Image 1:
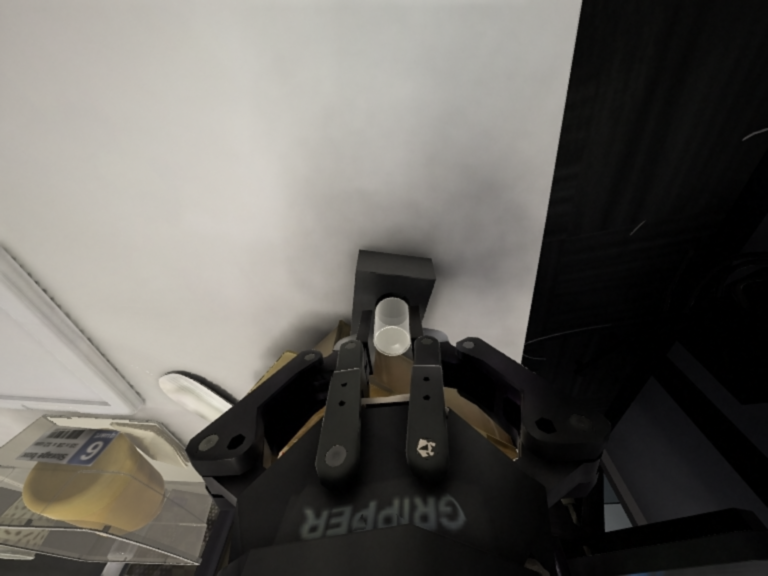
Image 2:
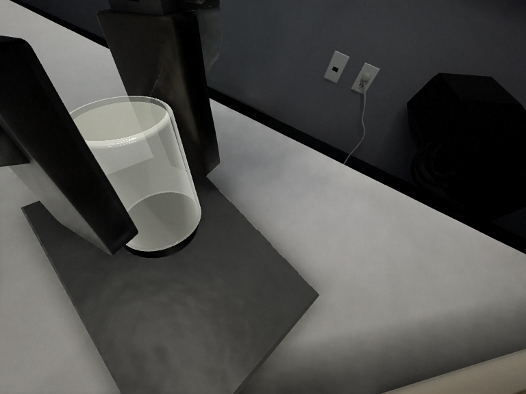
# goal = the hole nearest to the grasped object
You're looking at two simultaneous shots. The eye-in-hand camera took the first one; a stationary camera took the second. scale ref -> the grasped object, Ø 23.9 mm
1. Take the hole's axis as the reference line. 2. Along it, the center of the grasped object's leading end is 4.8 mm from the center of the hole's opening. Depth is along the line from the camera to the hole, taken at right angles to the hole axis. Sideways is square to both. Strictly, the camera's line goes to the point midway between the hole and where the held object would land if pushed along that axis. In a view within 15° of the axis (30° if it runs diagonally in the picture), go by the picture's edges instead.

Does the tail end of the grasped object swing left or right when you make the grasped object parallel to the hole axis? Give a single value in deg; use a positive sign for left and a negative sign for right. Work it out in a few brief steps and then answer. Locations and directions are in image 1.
Leading end at (392, 312)
30 mm back along its center line: (392, 338)
If it were straight, that would be at (393, 347)
The difference has a component of 0.8 px left
At about 1.67 px/mm, that's 0.8 / 1.67 = 0.5 mm
Its tail end leans asin(0.5 / 30) = 1° that way, so its leading end points right
So: -1
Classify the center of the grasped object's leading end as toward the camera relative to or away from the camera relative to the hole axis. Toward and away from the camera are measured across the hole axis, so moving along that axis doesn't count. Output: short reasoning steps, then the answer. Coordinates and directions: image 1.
Image 1: leading end at (392, 312), hole at (392, 305)
Image 2: leading end at (161, 217), hole at (159, 221)
Let g be the gap along the axis, d the offset away from image 1's camera, and s the offset to the right in image 1
s ≈ -0.2 mm
In image 1 it looks 4.6 mm out along the axis: 0.68 g + 0.73 d = 4.6
In image 2 it looks 1.0 mm out along the axis: 0.52 g - 0.73 d + 0.43 s = 1.0
Solving: g = 4.7 mm, d = 1.9 mm
So: away
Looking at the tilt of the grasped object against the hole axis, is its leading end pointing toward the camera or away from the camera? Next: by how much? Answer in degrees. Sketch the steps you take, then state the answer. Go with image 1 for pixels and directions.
If it were straight, the grasped object would be seen about 45° from end-on
It's seen about 31° from end-on
Its tail end leans 45 - 31 = 14° toward the camera, so its leading end points away from the camera
So: away, 14°
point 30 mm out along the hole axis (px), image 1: (393, 339)
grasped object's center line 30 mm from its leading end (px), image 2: (123, 129)
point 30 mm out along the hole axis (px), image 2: (145, 154)
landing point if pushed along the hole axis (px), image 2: (162, 225)
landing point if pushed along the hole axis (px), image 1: (392, 307)
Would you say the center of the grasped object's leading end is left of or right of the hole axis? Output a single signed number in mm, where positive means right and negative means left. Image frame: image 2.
0.8
